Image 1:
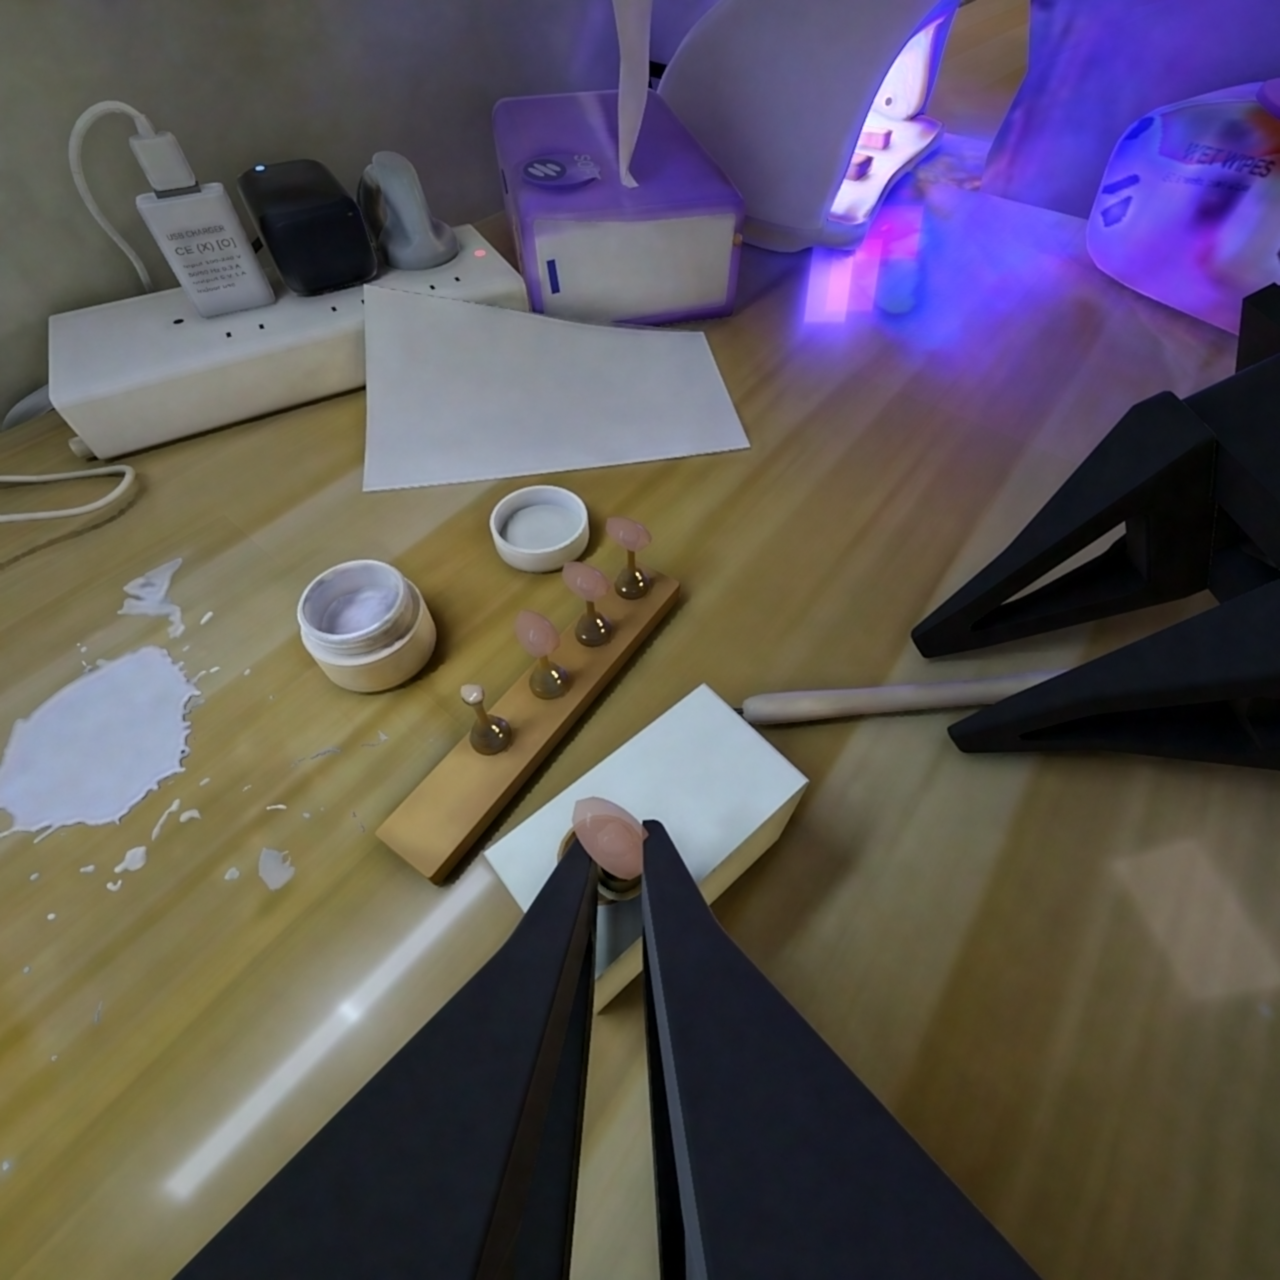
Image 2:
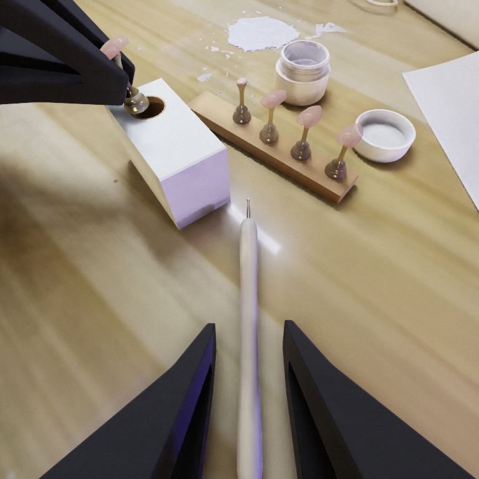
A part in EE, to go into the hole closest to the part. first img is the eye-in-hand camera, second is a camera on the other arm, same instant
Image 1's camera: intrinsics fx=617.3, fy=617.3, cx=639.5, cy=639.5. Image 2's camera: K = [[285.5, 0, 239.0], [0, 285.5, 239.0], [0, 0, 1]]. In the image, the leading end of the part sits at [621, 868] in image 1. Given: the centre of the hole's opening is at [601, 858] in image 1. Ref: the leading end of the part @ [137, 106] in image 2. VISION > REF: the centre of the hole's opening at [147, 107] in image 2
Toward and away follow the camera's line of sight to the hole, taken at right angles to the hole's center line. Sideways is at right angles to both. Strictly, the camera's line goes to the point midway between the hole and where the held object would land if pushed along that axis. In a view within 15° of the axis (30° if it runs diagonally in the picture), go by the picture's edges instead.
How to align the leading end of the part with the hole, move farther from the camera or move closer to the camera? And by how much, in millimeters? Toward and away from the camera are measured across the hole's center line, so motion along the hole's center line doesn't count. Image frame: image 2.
2.2 mm farther
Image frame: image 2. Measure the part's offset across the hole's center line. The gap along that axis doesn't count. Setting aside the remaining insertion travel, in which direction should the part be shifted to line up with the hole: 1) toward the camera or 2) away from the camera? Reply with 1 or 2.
2
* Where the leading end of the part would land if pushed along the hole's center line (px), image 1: [621, 872]
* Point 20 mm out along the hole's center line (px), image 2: [132, 63]
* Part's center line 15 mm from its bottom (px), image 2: [121, 73]
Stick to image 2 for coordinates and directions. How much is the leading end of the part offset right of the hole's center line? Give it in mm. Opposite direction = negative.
-4.2
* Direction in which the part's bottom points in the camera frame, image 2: [0.11, 0.49, 0.87]
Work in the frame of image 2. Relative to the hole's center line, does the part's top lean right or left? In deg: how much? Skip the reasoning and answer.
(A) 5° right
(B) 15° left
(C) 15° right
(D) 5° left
D
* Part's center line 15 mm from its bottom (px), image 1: [618, 851]
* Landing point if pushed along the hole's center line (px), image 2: [139, 112]
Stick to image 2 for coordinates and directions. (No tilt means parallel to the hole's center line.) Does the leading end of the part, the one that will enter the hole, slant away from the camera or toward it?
toward
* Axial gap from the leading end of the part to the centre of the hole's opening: 3.1 mm
